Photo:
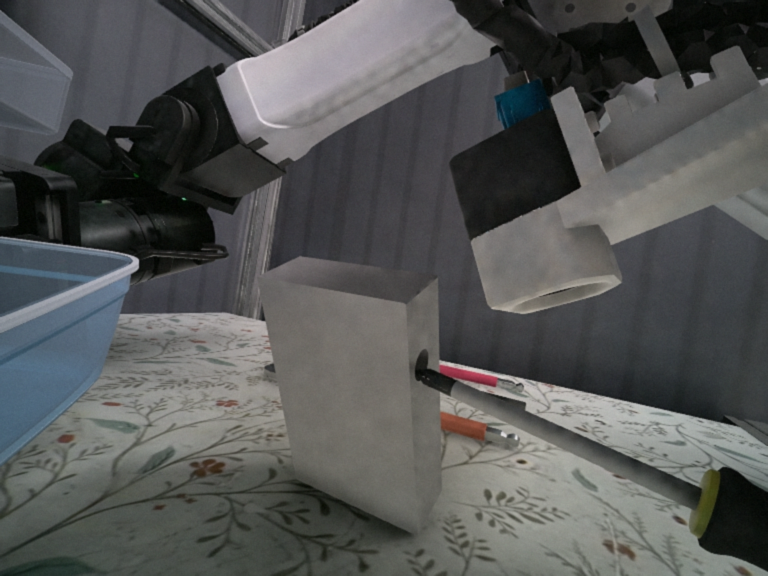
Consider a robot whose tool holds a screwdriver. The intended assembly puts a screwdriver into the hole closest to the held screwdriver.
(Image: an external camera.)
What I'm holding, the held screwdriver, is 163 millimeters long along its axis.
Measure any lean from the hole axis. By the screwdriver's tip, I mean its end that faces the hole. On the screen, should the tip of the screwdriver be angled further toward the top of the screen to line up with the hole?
No

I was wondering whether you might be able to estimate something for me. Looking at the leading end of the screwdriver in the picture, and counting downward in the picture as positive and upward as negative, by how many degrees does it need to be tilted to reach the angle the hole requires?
+9°

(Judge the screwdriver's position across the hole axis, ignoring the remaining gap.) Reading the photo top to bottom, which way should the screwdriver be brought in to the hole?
Toward the top

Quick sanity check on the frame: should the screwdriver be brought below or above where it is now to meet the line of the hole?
Above

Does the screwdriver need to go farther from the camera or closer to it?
Farther from the camera, by 4.3 mm.

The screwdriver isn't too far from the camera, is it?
No, it isn't.

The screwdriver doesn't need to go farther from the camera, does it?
Yes, it does.

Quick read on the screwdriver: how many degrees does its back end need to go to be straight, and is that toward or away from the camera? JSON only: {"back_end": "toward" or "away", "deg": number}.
{"back_end": "away", "deg": 4}

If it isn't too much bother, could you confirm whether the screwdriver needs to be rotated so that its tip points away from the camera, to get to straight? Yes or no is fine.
No
